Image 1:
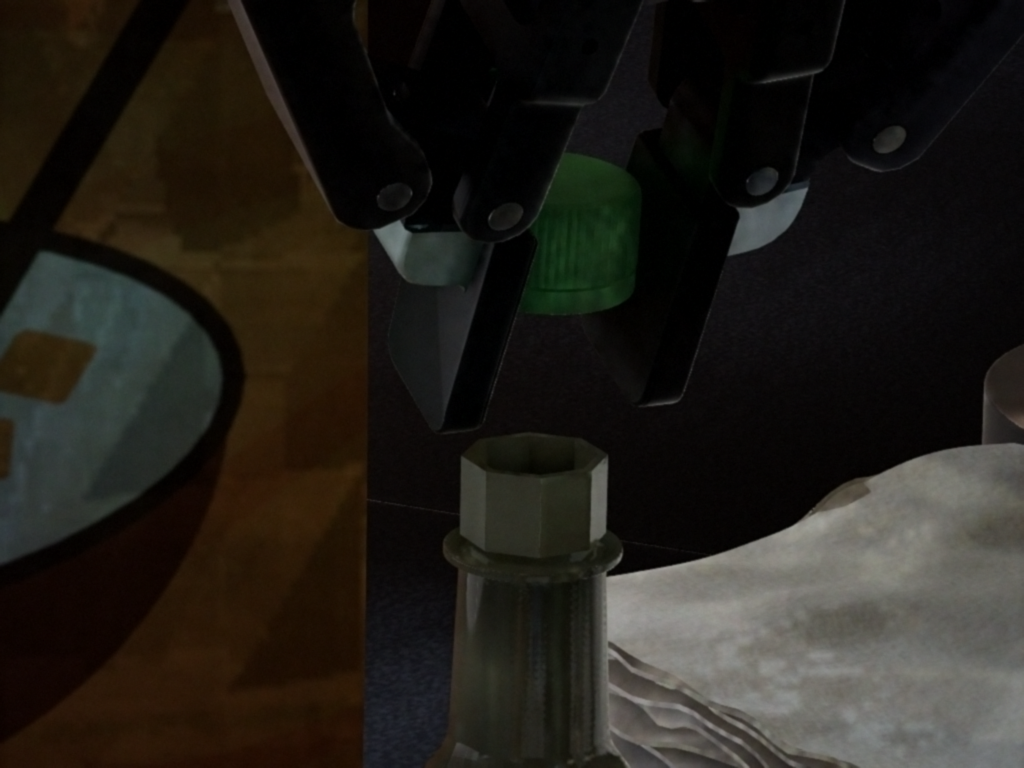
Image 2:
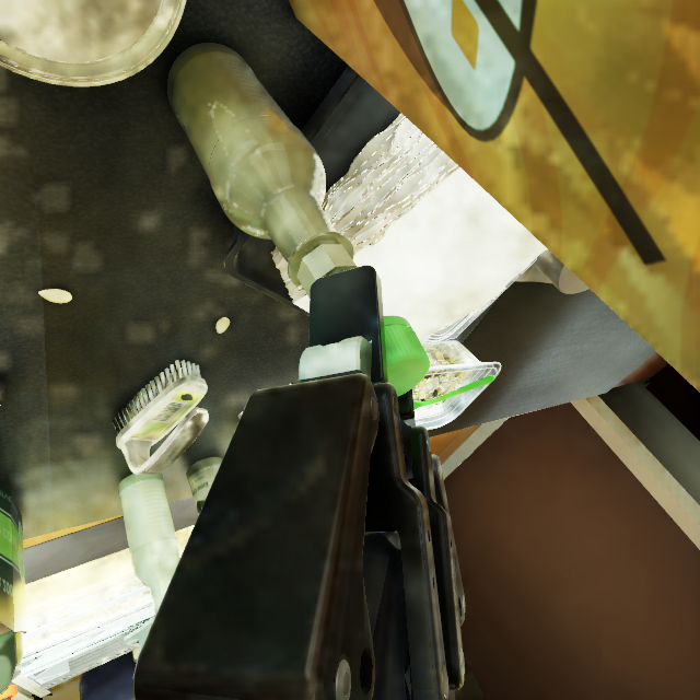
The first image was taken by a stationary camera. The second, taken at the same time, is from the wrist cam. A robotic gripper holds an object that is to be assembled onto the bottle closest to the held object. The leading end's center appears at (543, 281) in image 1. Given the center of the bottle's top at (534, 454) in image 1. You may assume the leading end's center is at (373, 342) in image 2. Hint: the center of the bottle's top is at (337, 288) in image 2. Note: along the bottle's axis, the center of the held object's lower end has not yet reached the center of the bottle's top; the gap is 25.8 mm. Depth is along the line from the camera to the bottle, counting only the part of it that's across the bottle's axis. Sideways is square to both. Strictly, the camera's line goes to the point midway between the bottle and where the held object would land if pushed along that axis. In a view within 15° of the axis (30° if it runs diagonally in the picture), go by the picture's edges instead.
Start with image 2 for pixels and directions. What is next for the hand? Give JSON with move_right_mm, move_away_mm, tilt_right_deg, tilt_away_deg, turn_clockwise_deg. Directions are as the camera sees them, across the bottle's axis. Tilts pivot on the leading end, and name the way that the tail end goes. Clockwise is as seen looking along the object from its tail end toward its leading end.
{"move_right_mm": -0.3, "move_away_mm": -0.9, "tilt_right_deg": 6, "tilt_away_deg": 0, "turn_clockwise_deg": 0}
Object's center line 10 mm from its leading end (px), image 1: (547, 215)
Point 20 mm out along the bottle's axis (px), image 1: (537, 322)
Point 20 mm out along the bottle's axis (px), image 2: (363, 328)
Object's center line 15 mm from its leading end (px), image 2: (391, 380)
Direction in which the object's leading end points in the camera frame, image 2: [-0.35, -0.78, 0.51]
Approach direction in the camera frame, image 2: [-0.43, -0.73, 0.52]
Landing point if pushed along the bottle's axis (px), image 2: (339, 289)
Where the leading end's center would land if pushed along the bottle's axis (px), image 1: (539, 453)

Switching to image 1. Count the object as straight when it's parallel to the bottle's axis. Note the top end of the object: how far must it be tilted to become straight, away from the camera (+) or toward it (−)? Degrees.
5°

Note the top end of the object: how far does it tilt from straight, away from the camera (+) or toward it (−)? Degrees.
-5°

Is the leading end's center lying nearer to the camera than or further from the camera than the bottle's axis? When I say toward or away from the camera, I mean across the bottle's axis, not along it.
Further
